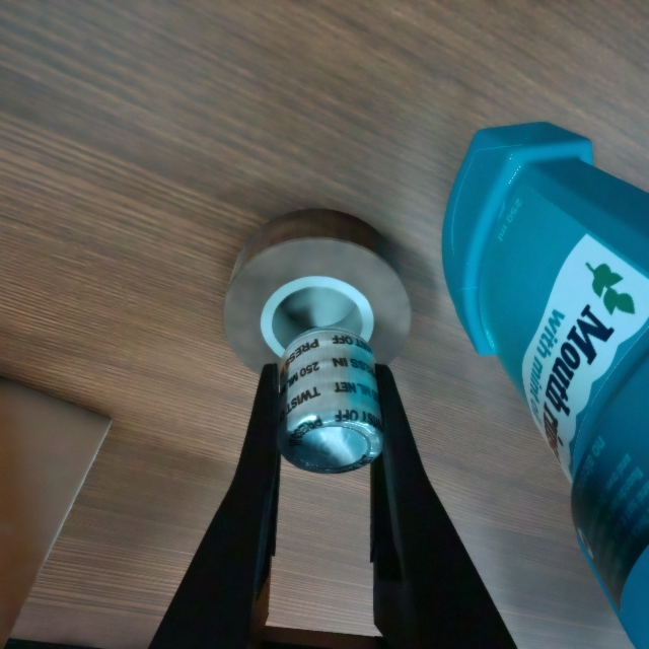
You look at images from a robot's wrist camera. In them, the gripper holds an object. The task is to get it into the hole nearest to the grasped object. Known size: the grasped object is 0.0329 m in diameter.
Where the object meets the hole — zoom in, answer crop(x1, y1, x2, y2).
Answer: crop(230, 240, 480, 490)
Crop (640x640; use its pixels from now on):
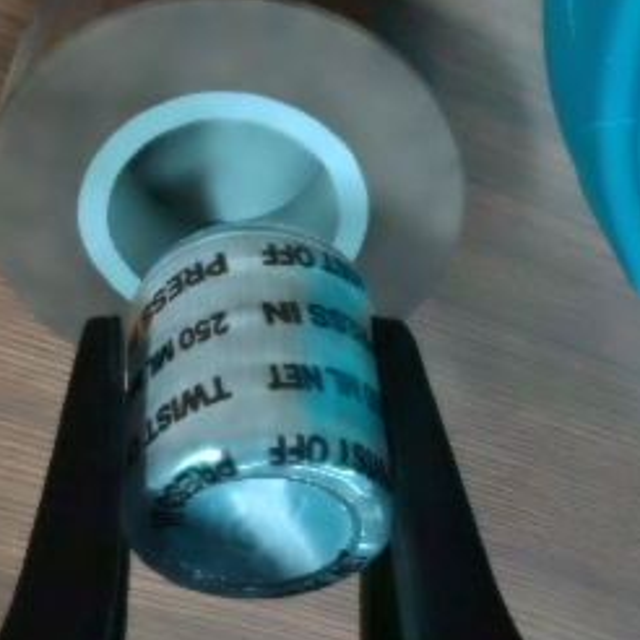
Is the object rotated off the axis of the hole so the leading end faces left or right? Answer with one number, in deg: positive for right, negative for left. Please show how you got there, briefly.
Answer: Leading end at (250, 300)
30 mm back along its center line: (257, 485)
If it were straight, that would be at (257, 472)
The difference has a component of 0.3 px right
At about 8.66 px/mm, that's 0.3 / 8.66 = 0.0 mm
Its tail end leans asin(0.0 / 30) = 0° that way
So: 0
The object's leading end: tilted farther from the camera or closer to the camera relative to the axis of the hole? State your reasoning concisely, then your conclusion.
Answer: Leading end at (250, 300)
30 mm back along its center line: (257, 485)
If it were straight, that would be at (257, 472)
The difference has a component of 14.0 px farther from the camera
At about 5.72 px/mm, that's 14.0 / 5.72 = 2.4 mm
Its tail end leans asin(2.4 / 30) = 5° that way, so its leading end points closer to the camera
So: closer
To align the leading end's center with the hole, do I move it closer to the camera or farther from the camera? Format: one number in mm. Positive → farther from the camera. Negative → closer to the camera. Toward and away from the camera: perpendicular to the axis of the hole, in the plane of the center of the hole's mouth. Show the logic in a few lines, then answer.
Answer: Leading end at (250, 300), hole at (223, 219)
Gap along the axis ≈ 13.1 mm
Pushed straight in, it lands at (248, 242)
Its miss has a component of 24.5 px farther from the camera
Scale that way ≈ 5.46 px/mm
Offset = 24.5 / 5.46 = 4.5 mm
So: -4.5
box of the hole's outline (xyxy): [106, 119, 339, 305]
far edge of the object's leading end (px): (251, 375)
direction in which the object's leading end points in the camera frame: [-0.02, -0.65, 0.76]
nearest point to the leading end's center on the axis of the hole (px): (224, 276)
